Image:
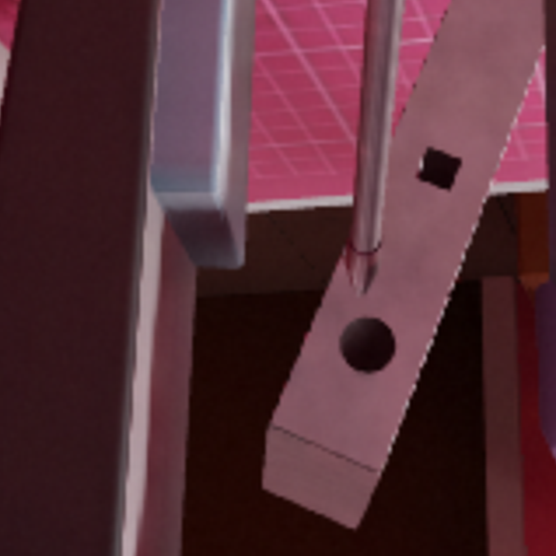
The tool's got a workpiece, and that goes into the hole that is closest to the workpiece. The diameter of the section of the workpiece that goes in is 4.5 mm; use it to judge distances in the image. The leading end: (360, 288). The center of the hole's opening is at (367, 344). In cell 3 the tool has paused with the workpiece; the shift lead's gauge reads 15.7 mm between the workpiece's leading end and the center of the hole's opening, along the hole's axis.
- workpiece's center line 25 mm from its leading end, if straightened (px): (378, 218)
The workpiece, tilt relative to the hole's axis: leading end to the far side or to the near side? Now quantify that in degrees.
1 degree to the near side
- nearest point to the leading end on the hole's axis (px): (378, 309)
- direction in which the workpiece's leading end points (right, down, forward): [-0.01, 0.54, 0.84]
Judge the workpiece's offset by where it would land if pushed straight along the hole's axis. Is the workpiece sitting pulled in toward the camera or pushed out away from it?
Pushed out away from the camera, 2.0 mm.
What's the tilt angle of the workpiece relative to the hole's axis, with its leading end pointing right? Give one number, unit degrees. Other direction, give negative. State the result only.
3
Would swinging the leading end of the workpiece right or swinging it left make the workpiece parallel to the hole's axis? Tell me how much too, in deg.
3 degrees left
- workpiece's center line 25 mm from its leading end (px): (366, 210)
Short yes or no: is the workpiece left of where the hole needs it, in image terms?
Yes
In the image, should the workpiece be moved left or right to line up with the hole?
Right
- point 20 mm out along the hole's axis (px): (381, 298)
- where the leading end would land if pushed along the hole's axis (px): (351, 324)
